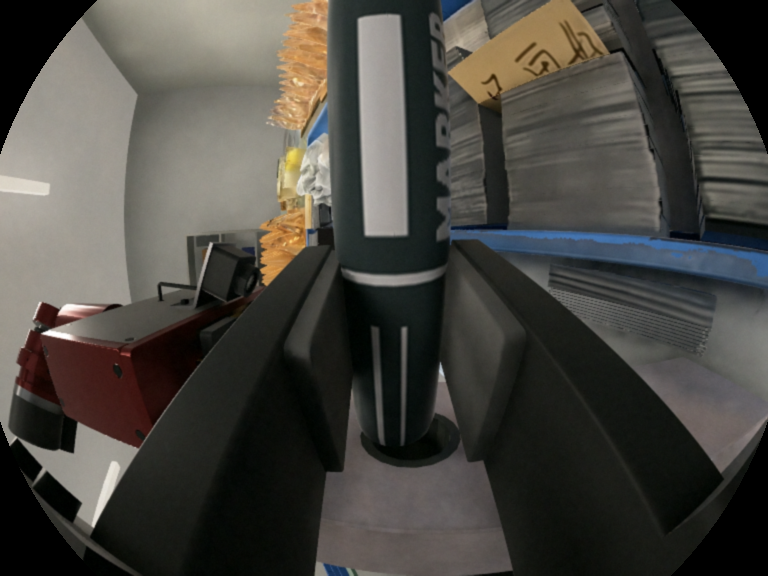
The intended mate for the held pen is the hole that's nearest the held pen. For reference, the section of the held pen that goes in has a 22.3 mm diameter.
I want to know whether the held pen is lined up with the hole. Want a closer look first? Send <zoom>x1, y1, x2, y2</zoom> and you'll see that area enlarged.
<zoom>150, 70, 590, 510</zoom>
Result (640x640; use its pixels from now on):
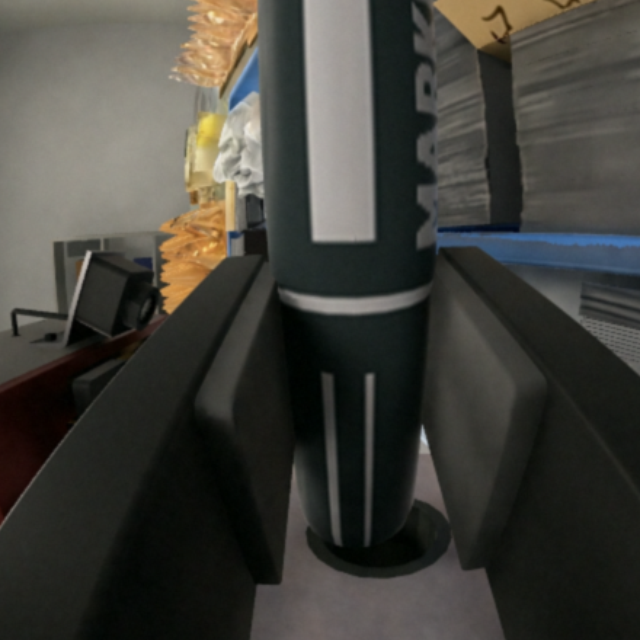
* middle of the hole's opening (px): [378, 530]
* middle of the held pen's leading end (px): [356, 506]
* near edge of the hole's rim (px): [380, 568]
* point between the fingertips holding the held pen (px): [355, 335]
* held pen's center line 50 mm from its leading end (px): [352, 258]
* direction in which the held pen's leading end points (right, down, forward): [0.03, 0.93, 0.37]
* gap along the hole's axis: 4.7 mm
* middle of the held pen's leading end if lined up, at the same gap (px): [379, 511]
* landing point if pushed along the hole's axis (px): [356, 525]
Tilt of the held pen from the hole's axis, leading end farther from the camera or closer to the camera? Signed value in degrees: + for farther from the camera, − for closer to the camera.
15
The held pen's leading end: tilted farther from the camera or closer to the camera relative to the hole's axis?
farther
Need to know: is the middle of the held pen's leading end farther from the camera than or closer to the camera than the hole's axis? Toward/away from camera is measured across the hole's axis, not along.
farther
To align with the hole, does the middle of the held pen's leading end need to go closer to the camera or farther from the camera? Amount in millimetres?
closer, 1.7 mm
